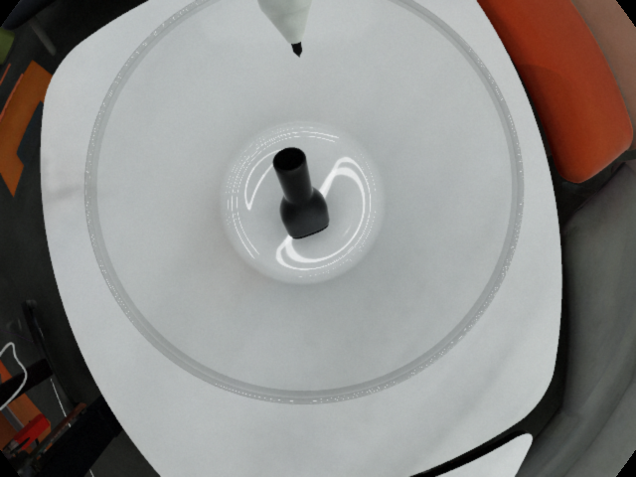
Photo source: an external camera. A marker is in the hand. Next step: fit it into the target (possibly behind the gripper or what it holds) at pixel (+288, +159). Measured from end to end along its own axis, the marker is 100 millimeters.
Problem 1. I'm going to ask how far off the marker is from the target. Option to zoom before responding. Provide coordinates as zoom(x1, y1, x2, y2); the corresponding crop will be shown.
zoom(170, 0, 450, 280)
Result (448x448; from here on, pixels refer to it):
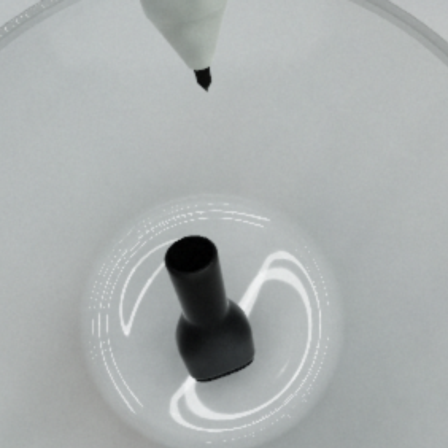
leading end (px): (207, 92)
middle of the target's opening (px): (190, 254)
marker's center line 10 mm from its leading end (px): (192, 30)
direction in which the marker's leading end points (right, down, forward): [0.10, 0.15, 0.98]
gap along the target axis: 33.8 mm
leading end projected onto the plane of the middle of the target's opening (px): (235, 258)
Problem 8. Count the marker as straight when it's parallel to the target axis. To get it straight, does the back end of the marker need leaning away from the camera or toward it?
Away from the camera
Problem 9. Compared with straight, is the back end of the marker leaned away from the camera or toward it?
Toward the camera
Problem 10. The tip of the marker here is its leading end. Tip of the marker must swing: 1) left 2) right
1
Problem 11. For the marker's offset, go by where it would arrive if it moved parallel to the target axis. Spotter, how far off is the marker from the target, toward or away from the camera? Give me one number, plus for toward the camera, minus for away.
+3.6 mm
